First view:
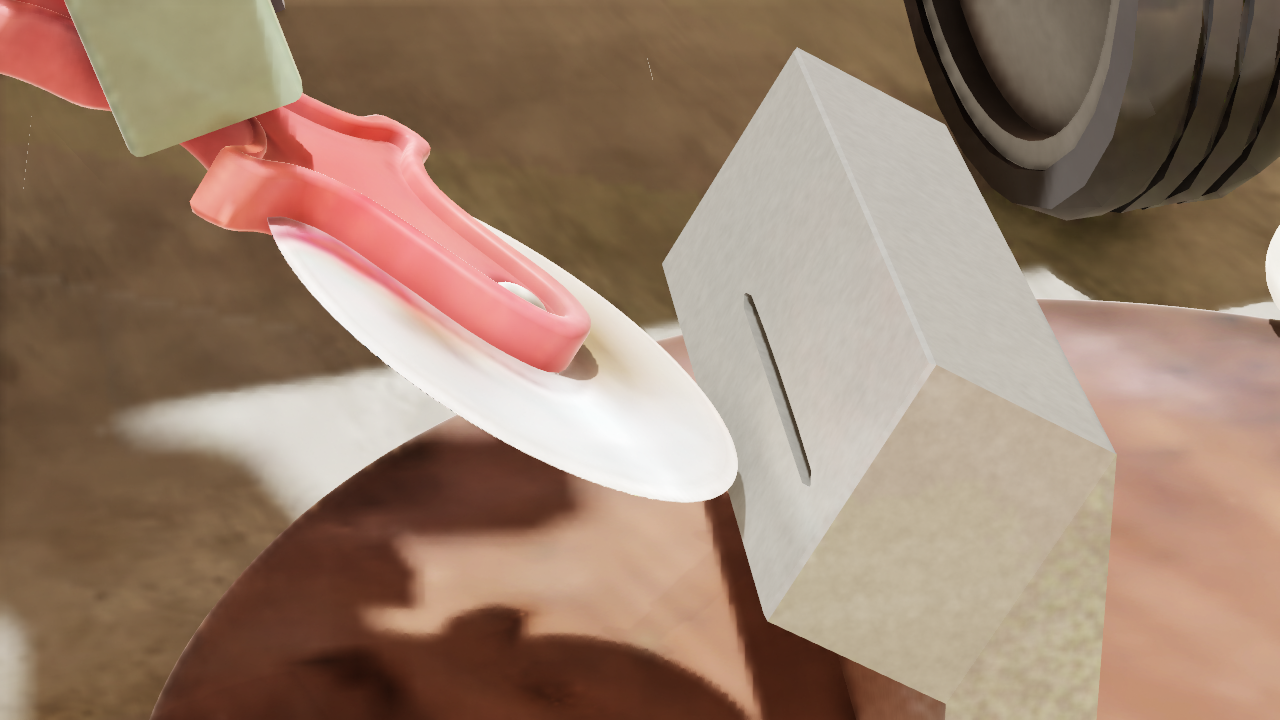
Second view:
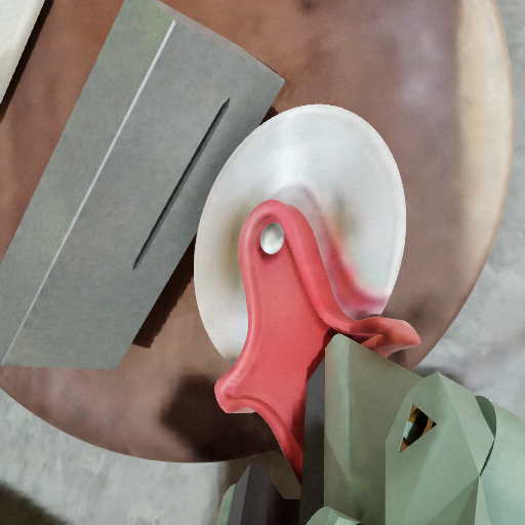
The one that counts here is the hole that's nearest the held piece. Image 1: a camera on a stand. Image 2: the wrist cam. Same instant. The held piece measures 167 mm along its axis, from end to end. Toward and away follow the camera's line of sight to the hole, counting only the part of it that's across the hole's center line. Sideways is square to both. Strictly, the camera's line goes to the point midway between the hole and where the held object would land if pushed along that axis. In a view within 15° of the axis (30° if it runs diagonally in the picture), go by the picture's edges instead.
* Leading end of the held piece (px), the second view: (222, 168)
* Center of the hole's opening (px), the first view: (776, 383)
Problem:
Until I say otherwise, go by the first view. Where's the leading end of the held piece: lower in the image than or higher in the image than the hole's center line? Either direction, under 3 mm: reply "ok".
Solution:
Lower
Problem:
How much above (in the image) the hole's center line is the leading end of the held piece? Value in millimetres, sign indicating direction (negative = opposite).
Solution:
-11
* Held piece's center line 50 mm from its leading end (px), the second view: (312, 277)
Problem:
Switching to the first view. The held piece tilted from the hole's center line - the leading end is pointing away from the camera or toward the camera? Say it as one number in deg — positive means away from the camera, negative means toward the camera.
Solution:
-1
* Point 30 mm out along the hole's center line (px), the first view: (584, 289)
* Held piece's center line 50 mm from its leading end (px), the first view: (409, 275)
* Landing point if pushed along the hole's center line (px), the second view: (216, 161)
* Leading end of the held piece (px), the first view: (735, 452)
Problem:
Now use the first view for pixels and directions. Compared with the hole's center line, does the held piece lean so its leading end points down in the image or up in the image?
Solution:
Down
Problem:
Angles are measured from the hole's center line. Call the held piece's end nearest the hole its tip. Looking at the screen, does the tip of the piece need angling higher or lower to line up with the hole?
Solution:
Higher
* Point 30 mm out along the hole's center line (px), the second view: (227, 248)
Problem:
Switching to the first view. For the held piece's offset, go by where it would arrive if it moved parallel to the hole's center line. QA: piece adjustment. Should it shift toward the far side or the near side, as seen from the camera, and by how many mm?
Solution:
Far side, 9 mm
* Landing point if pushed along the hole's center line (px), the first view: (761, 464)
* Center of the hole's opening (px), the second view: (178, 189)
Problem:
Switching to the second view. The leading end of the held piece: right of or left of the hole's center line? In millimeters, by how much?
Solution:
Right, 13 mm
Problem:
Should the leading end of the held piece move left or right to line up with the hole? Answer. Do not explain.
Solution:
Left
